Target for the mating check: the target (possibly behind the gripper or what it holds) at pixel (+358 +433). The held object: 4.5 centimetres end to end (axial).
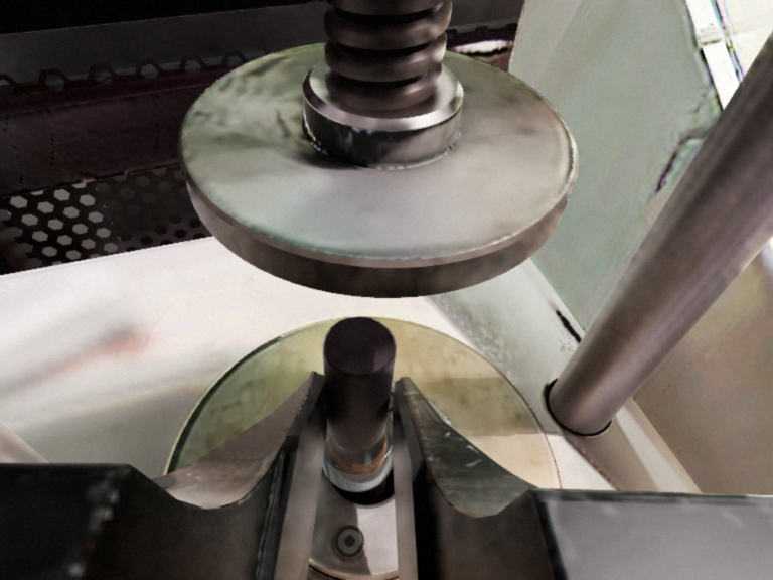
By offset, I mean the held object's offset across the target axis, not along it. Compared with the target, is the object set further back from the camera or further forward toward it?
Further back
